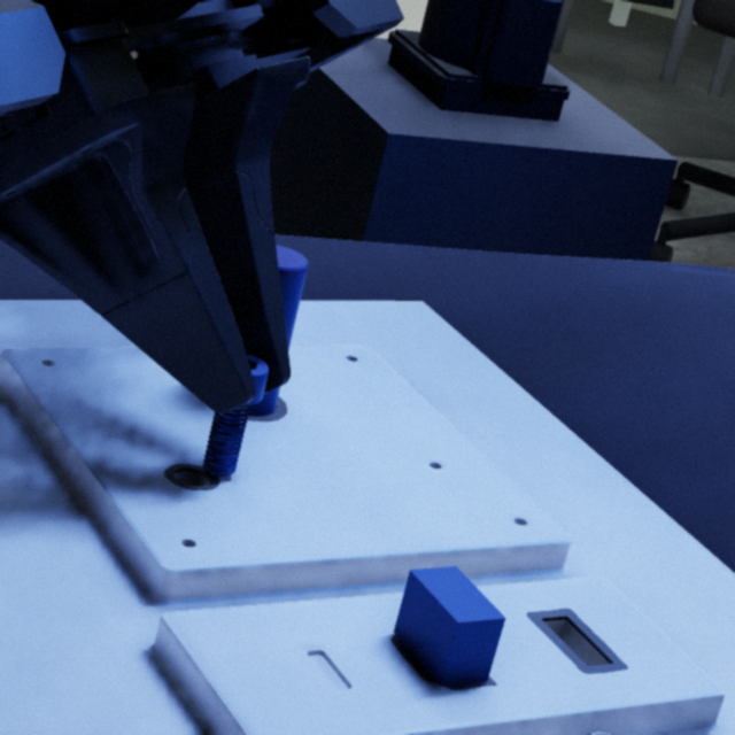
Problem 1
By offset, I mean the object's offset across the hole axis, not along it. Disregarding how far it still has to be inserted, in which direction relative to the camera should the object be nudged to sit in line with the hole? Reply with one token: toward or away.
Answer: toward
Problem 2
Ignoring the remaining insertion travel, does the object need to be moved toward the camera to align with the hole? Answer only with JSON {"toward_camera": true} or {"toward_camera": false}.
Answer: {"toward_camera": true}
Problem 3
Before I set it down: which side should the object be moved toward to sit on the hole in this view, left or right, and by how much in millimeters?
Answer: Left, 5.8 millimeters
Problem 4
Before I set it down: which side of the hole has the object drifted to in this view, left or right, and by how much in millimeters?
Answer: Right, 5.8 millimeters
